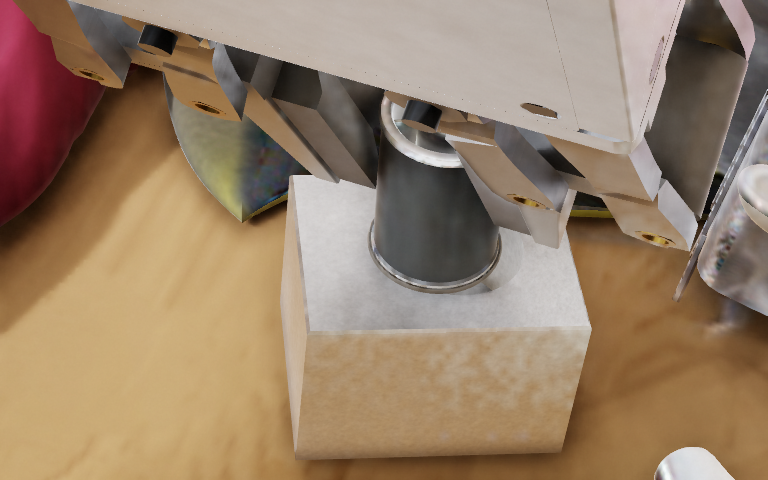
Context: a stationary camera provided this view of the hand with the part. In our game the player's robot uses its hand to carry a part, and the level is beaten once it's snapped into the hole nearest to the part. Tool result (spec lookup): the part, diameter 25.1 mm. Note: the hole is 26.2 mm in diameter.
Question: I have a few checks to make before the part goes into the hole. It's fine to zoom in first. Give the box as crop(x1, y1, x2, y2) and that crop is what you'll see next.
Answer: crop(280, 50, 650, 420)
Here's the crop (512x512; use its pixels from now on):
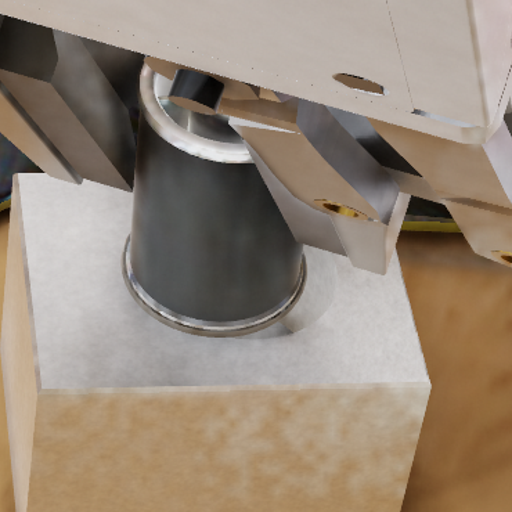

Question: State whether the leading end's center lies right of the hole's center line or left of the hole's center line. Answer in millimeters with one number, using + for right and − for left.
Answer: -3.9

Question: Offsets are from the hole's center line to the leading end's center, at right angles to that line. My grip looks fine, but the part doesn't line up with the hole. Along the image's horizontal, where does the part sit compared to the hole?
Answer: To the left of it.

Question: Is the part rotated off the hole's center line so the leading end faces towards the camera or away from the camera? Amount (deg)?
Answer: 3.4° away

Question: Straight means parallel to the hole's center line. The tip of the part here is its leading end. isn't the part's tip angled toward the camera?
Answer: no

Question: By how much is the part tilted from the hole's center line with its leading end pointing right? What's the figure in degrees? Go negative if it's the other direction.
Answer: 1.7

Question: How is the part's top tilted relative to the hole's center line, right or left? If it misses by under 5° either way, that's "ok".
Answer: ok

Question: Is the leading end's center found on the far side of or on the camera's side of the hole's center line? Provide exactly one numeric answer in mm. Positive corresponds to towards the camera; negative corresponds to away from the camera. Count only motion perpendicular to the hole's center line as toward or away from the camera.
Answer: 3.1

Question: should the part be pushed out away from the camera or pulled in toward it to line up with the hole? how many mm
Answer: pushed out away from the camera, 3.1 mm
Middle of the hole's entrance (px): (242, 270)
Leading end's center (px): (213, 267)
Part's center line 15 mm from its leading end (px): (222, 189)
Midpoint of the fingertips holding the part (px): (238, 139)
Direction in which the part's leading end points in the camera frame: [-0.05, 0.68, 0.74]
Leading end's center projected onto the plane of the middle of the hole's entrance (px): (211, 281)
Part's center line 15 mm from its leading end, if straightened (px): (226, 185)
